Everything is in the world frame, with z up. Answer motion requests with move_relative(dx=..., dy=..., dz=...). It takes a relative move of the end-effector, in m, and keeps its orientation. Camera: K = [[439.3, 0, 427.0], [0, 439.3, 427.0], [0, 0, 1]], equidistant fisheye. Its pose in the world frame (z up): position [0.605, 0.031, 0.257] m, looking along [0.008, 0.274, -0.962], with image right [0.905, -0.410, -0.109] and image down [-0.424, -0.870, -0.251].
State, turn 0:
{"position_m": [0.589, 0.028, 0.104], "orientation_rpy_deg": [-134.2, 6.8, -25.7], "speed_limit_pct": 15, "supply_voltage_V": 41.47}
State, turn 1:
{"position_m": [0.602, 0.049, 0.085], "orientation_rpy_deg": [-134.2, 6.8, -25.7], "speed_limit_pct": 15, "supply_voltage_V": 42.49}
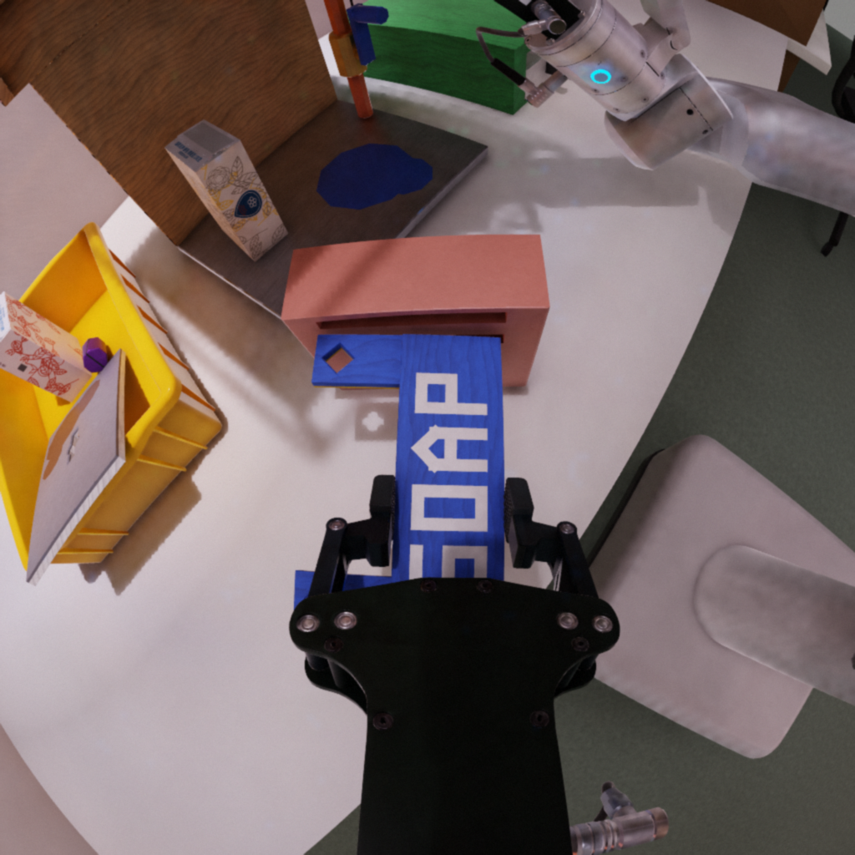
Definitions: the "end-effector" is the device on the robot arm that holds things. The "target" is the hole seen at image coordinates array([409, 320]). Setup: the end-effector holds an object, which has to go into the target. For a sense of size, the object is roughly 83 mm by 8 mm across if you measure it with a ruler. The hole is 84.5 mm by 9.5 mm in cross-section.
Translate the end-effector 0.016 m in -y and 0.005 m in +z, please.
move_relative(dx=0.000, dy=-0.016, dz=0.005)
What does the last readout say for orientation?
[-134.2, 6.8, -25.7]
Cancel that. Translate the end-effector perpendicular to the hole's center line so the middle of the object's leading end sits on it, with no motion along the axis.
move_relative(dx=0.002, dy=-0.001, dz=0.010)
